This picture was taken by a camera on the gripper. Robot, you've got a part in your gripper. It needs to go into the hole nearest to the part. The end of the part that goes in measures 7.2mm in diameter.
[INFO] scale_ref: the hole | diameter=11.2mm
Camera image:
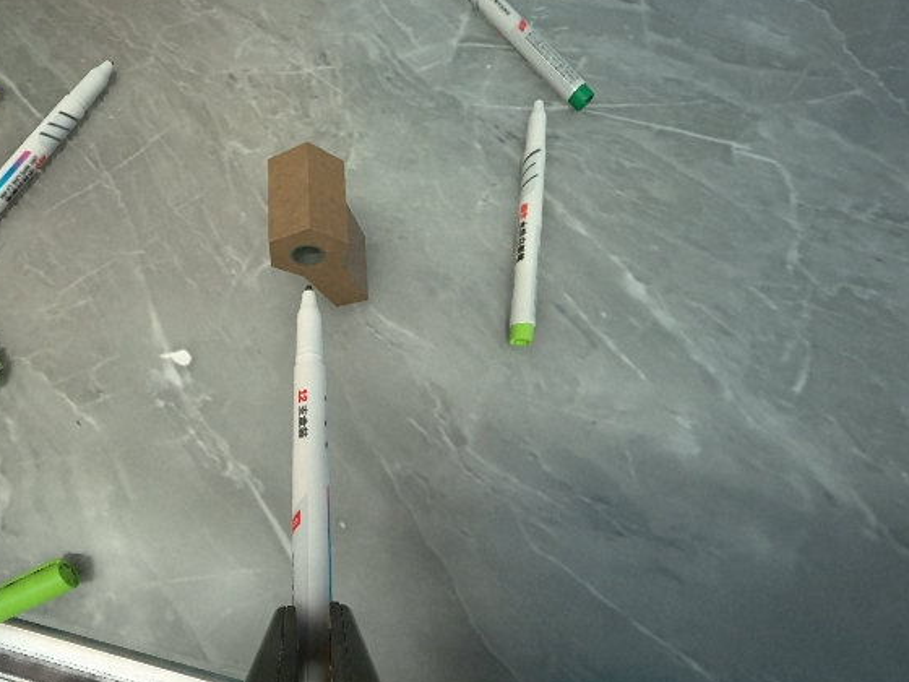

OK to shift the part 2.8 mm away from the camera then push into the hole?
No. Tilt the part's rear end 13 degrees away from the camera, pivoting on its leading end. Then make that move, and slide it straight in.

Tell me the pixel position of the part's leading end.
(308, 285)

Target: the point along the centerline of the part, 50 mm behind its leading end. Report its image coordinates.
(310, 417)

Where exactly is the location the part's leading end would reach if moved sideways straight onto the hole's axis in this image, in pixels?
(308, 289)

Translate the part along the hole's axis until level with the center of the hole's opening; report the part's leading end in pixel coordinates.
(308, 251)
